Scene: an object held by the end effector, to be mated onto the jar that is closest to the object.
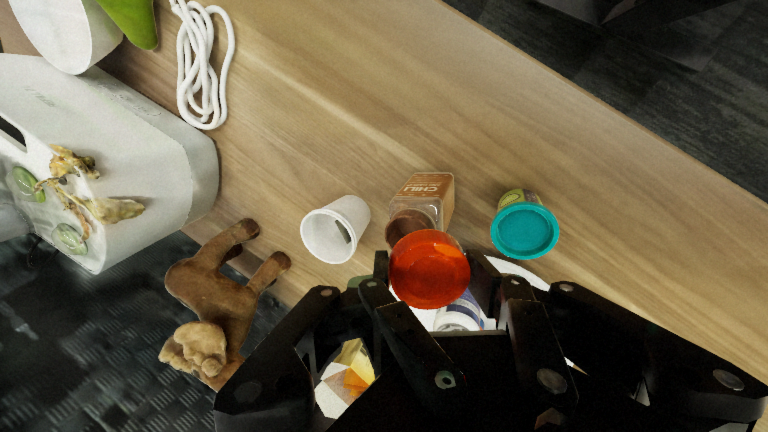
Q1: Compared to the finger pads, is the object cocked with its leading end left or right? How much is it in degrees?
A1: 0°
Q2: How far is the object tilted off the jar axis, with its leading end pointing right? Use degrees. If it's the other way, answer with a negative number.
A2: -19
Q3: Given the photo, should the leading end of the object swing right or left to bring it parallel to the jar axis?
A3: Right
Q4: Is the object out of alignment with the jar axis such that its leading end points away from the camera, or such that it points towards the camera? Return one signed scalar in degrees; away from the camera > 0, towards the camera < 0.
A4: 11
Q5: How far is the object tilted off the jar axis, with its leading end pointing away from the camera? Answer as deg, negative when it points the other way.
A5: 11
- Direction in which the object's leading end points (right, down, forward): [-0.04, -0.38, 0.92]
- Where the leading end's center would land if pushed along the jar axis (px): [438, 230]
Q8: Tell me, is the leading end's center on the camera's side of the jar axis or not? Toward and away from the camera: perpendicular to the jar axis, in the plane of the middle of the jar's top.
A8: Yes
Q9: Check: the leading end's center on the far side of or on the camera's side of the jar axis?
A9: Camera's side
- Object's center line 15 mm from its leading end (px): [430, 278]
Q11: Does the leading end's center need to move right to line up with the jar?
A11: No
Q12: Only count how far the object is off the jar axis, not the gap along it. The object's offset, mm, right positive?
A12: 17.7 mm
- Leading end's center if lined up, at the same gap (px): [390, 270]
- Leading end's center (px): [426, 263]
